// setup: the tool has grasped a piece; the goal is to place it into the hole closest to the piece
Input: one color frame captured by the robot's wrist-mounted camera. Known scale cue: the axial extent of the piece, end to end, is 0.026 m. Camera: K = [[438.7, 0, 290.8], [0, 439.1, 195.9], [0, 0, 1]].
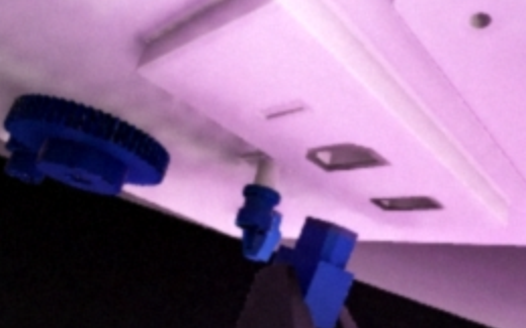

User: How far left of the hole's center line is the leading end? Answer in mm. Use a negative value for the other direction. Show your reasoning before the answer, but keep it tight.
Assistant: Leading end at (330, 224), hole at (342, 157)
Gap along the axis ≈ 19.5 mm
Pushed straight in, it lands at (343, 160)
Its miss has a component of 1.0 px right
Scale that way ≈ 3.48 px/mm
Offset = 1.0 / 3.48 = 0.3 mm
So: -0.3
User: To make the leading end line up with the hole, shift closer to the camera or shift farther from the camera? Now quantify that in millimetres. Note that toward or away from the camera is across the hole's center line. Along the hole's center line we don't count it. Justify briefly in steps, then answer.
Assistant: Leading end at (330, 224), hole at (342, 157)
Gap along the axis ≈ 19.5 mm
Pushed straight in, it lands at (343, 160)
Its miss has a component of 2.5 px farther from the camera
Scale that way ≈ 1.37 px/mm
Offset = 2.5 / 1.37 = 1.8 mm
So: 1.8 mm closer
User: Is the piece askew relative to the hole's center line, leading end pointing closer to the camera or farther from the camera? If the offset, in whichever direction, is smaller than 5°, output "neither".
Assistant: closer
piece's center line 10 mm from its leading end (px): (316, 257)
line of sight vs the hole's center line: 67°
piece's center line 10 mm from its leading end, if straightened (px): (322, 259)
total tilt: 14°
